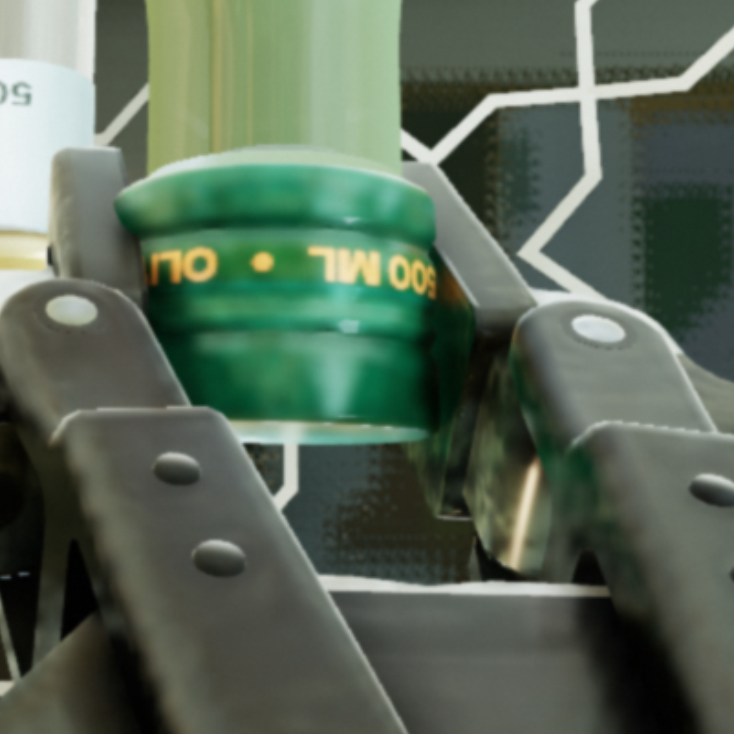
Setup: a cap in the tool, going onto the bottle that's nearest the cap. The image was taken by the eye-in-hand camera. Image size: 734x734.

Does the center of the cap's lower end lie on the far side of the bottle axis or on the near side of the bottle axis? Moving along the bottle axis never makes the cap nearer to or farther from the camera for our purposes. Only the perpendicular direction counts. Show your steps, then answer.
Leading end at (270, 196), bottle at (272, 183)
Gap along the axis ≈ 2.3 mm
Pushed straight on, it lands at (270, 174)
Its miss has a component of 9.8 px to the near side
Scale that way ≈ 2.55 px/mm
Offset = 9.8 / 2.55 = 3.8 mm
Answer: Near side

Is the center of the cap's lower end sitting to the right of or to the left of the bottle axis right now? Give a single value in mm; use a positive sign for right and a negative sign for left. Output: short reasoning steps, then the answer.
Leading end at (270, 196), bottle at (272, 183)
Gap along the axis ≈ 2.3 mm
Pushed straight on, it lands at (270, 174)
Its miss has a component of 2.2 px left
Scale that way ≈ 10.19 px/mm
Offset = 2.2 / 10.19 = 0.2 mm
Answer: -0.2

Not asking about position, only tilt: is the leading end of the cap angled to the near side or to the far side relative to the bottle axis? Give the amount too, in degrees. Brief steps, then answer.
Leading end at (270, 196)
20 mm back along its center line: (271, 400)
If it were straight, that would be at (271, 400)
The difference has a component of 0.8 px to the far side
At about 1.25 px/mm, that's 0.8 / 1.25 = 0.6 mm
Its back end leans asin(0.6 / 20) = 2° that way, so its leading end points to the near side
Answer: 2° to the near side

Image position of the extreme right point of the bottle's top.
(403, 183)

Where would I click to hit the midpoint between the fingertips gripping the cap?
(232, 234)

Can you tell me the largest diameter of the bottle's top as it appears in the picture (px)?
256

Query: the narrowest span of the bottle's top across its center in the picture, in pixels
64
